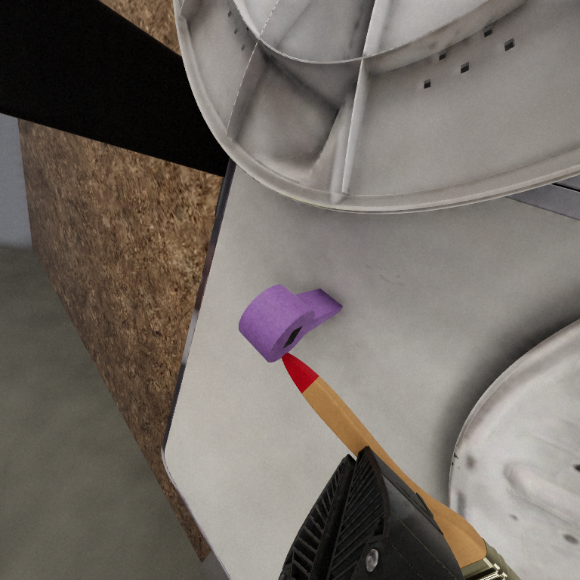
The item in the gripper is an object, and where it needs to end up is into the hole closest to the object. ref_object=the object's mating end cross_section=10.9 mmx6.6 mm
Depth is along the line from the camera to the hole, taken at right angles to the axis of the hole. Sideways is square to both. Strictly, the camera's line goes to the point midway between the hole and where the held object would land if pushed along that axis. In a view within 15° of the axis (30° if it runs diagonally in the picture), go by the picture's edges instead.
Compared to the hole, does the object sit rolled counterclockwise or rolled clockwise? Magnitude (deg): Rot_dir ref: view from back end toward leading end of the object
Clockwise, 11°

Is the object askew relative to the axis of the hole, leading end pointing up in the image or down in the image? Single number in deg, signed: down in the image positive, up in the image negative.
-4

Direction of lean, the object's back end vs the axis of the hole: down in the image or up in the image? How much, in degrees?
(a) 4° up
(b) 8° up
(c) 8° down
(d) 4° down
d

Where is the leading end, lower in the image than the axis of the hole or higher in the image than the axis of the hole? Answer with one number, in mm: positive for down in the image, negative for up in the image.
10

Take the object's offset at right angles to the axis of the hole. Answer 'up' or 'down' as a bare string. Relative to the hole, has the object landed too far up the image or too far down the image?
down

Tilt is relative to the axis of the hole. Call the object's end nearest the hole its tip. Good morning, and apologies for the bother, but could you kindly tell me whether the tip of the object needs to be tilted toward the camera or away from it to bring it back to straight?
Away

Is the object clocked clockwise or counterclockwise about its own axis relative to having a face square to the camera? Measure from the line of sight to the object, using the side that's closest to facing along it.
Counterclockwise
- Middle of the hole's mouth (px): (292, 337)
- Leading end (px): (284, 355)
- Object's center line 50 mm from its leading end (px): (355, 436)
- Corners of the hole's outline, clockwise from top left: (293, 331), (301, 327), (292, 342), (283, 347)
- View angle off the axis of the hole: 75°
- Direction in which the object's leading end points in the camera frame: [-0.67, -0.67, 0.32]
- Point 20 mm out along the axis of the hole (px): (320, 363)
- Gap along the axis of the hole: 3 mm
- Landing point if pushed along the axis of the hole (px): (280, 350)
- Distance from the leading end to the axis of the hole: 10 mm
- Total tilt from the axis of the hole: 7°
